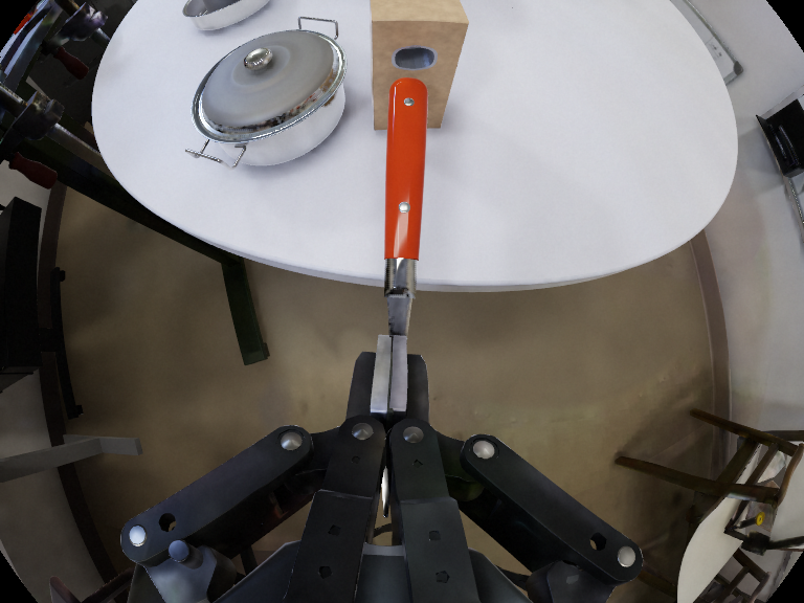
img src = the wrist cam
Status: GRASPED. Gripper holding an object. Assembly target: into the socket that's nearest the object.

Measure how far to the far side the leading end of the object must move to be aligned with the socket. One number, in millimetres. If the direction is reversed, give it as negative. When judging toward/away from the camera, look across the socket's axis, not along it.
-4.0
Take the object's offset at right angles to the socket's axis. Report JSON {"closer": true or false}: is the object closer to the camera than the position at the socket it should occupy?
{"closer": false}
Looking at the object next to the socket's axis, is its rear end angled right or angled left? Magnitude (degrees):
left, 8°
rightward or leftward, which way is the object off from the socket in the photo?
leftward
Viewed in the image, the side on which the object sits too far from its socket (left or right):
Left
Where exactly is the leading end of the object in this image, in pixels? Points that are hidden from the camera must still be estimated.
(409, 80)
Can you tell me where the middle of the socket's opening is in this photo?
(414, 58)
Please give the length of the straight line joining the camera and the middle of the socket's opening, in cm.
17.1 cm
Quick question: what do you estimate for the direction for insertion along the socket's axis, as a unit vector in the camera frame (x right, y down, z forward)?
[-0.09, -0.99, 0.13]
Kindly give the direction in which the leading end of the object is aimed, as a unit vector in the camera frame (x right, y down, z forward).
[0.04, -1.00, 0.01]
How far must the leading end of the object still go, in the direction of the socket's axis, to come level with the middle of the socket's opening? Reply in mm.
11.7 mm
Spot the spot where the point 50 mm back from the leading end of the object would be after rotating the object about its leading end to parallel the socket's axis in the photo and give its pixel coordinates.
(422, 165)
